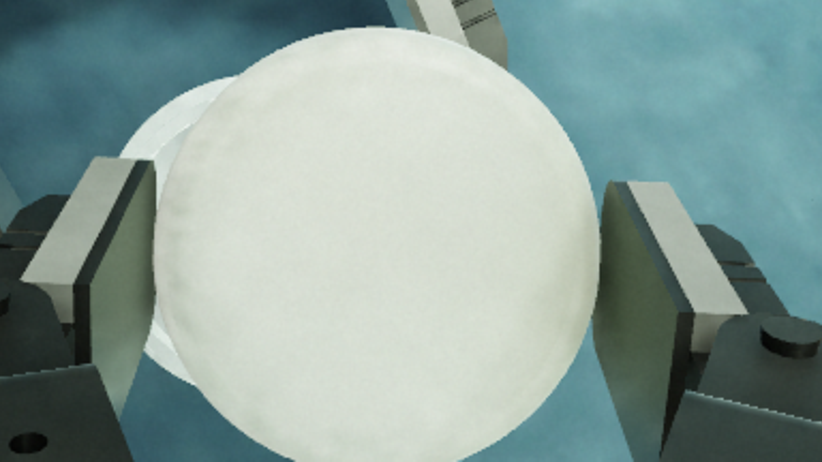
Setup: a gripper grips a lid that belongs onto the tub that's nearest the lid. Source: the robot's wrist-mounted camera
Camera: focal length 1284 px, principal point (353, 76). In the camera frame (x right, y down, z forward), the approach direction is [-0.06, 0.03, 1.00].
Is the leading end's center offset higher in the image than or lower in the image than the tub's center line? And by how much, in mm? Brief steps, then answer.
Leading end at (375, 241), tub at (260, 242)
Gap along the axis ≈ 21.1 mm
Pushed straight on, it lands at (363, 226)
Its miss has a component of 14.6 px up in the image
Scale that way ≈ 6.9 px/mm
Offset = 14.6 / 6.9 = 2.1 mm
So: 2.1 mm higher
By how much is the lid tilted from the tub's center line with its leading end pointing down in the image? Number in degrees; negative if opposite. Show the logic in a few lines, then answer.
Leading end at (375, 241)
10 mm back along its center line: (377, 255)
If it were straight, that would be at (381, 249)
The difference has a component of 6.0 px down in the image
At about 8.26 px/mm, that's 6.0 / 8.26 = 0.7 mm
Its back end leans asin(0.7 / 10) = 4° that way, so its leading end points up in the image
So: -4
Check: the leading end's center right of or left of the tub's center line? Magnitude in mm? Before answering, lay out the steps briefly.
Leading end at (375, 241), tub at (260, 242)
Gap along the axis ≈ 21.1 mm
Pushed straight on, it lands at (363, 226)
Its miss has a component of 102.6 px right
Scale that way ≈ 6.89 px/mm
Offset = 102.6 / 6.89 = 14.9 mm
So: 14.9 mm right
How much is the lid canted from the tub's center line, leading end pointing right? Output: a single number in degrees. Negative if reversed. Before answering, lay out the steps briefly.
Leading end at (375, 241)
10 mm back along its center line: (377, 255)
If it were straight, that would be at (381, 249)
The difference has a component of 4.8 px left
At about 8.21 px/mm, that's 4.8 / 8.21 = 0.6 mm
Its back end leans asin(0.6 / 10) = 3° that way, so its leading end points right
So: 3
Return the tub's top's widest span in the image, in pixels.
307
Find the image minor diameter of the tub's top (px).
296
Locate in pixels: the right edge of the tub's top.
(412, 241)
